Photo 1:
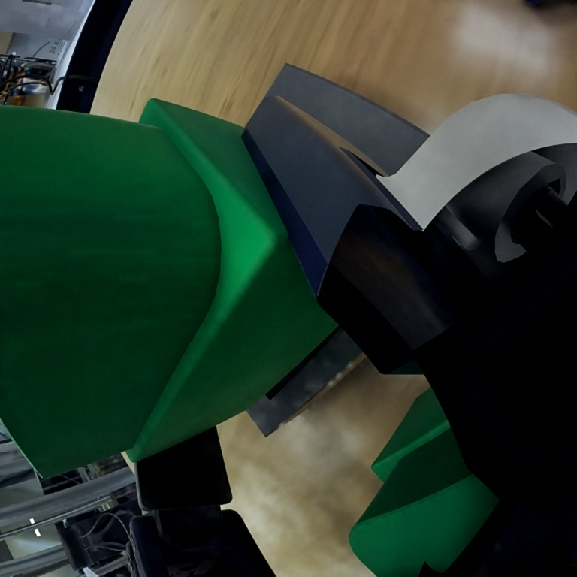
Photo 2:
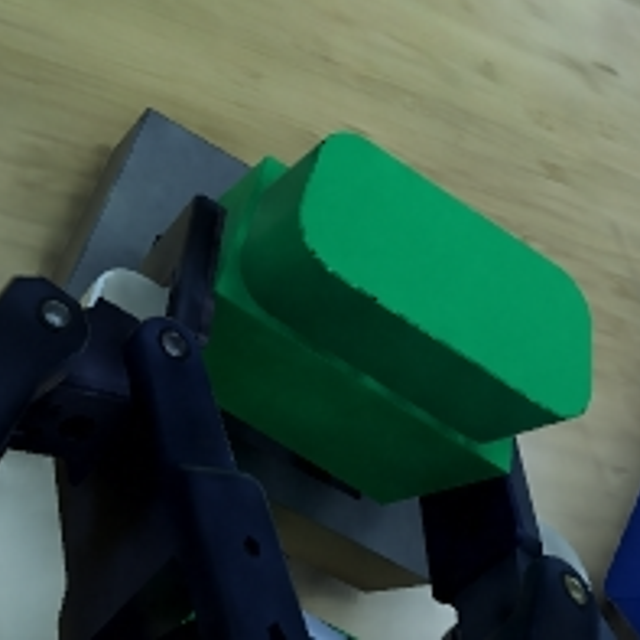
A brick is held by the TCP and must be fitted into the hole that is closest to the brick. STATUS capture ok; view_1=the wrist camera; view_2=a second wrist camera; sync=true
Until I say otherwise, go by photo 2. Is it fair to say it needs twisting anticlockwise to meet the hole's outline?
Yes
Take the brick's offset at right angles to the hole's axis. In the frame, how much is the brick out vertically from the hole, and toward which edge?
2 mm, toward the bottom edge
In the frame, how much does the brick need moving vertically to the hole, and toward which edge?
2 mm, toward the top edge
